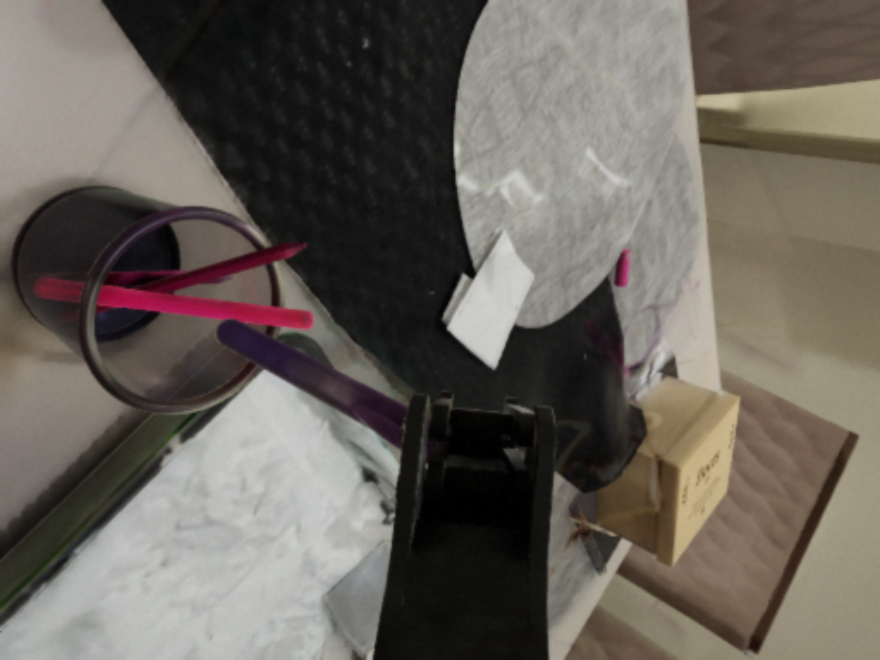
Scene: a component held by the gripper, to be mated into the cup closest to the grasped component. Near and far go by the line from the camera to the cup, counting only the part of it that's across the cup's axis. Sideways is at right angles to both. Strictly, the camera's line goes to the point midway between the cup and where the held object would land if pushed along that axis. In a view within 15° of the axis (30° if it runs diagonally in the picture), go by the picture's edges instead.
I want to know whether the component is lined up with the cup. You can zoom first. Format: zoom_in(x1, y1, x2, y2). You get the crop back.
zoom_in(0, 60, 420, 480)
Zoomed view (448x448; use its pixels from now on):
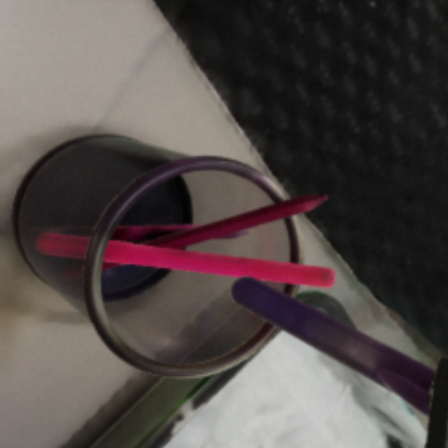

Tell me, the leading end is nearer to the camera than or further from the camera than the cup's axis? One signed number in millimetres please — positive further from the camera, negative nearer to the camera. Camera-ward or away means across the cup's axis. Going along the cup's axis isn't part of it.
-8

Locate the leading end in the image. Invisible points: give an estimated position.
(241, 288)

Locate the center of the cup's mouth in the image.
(209, 272)

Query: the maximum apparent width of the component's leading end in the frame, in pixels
29

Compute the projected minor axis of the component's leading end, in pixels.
24

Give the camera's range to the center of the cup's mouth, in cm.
30.9 cm

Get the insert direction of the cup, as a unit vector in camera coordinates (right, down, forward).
[-0.73, -0.29, 0.62]

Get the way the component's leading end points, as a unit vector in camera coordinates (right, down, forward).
[-0.72, -0.28, 0.63]

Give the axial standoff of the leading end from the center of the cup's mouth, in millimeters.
35

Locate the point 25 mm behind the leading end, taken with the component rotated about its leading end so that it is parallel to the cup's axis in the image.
(280, 309)

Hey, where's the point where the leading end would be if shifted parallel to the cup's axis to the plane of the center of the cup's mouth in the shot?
(193, 263)

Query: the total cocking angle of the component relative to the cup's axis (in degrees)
1
